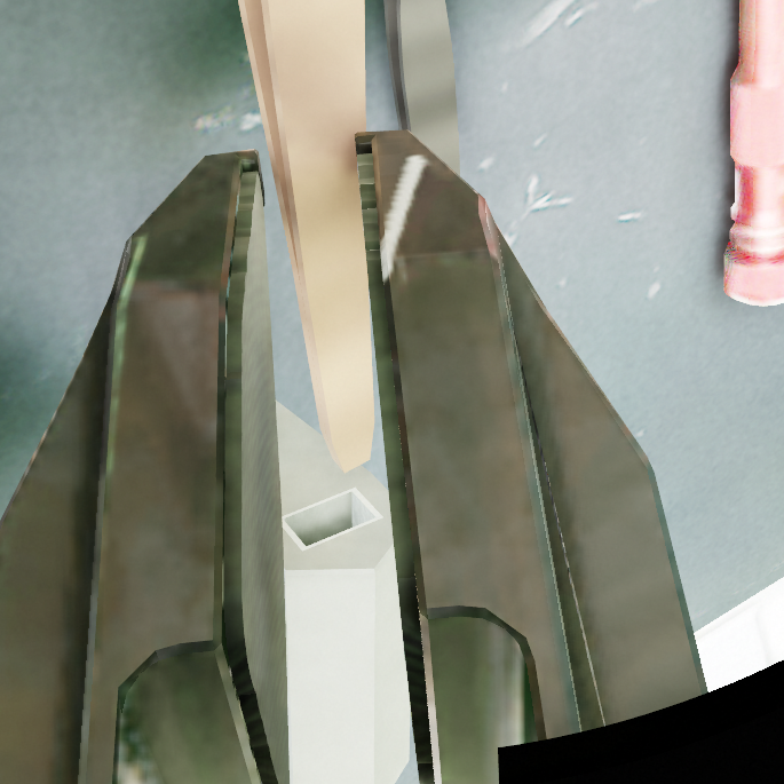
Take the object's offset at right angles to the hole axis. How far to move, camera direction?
2.9 mm away from the camera.
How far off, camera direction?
2.9 mm too close to the camera.
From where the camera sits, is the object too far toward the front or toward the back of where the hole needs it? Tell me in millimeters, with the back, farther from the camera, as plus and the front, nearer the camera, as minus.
-2.9 mm
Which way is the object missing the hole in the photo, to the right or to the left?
It's missing it to the right.
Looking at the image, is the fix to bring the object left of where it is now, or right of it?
The fix is to bring it left.
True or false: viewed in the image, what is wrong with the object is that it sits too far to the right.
True
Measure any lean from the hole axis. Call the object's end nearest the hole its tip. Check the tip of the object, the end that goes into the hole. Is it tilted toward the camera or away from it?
Away from it
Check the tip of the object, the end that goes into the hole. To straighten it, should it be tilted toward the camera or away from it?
Toward the camera
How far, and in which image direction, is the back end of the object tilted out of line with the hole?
4° to the left
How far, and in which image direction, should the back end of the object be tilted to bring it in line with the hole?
4° to the right
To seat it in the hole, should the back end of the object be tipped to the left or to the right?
right
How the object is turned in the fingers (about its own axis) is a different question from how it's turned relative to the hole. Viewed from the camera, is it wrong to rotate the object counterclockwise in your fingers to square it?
Yes
